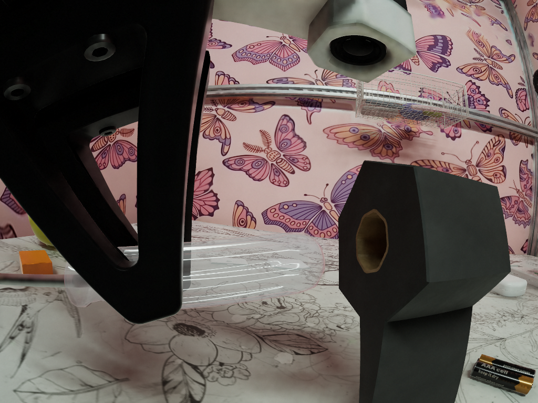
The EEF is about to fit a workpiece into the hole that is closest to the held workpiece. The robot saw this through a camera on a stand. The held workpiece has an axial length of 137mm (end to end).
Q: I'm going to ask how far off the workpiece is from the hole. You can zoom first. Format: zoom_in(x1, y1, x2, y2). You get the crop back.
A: zoom_in(150, 103, 450, 403)
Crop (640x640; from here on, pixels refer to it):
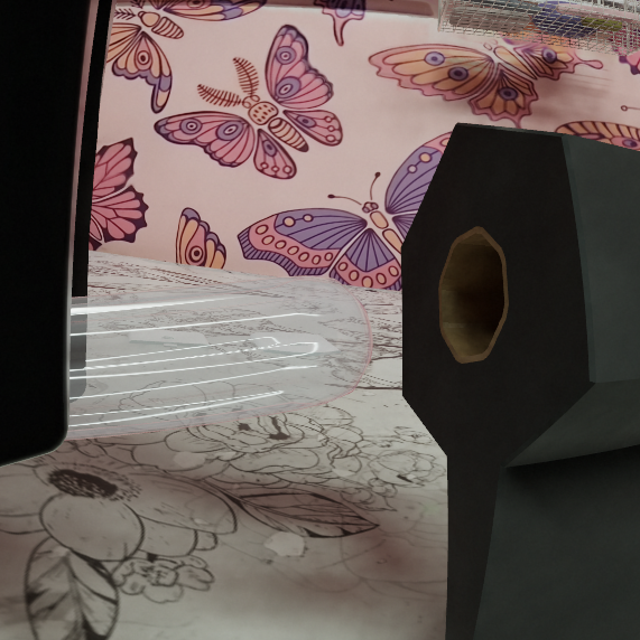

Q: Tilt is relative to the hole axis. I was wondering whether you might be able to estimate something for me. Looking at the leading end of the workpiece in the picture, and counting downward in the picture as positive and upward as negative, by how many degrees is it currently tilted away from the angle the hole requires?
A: -11°

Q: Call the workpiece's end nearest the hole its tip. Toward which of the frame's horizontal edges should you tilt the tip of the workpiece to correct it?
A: Toward the bottom edge

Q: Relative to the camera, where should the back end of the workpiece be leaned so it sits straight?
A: Away from the camera

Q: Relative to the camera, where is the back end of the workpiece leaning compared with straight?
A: Toward the camera

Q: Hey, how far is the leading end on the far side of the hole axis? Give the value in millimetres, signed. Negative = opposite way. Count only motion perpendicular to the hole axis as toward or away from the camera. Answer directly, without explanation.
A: -2

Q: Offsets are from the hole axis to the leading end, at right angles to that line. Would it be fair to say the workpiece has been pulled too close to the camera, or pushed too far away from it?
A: pulled

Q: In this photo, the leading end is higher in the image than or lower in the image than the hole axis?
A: Lower

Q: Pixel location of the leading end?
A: x=363, y=331

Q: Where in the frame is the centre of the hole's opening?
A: x=469, y=295

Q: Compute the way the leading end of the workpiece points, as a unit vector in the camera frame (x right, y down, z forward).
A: [0.97, -0.08, 0.24]

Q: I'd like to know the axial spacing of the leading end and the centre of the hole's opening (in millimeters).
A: 19 mm

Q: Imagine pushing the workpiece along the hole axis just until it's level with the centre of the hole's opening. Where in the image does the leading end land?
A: x=474, y=334

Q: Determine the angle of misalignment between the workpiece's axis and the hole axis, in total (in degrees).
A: 12 degrees
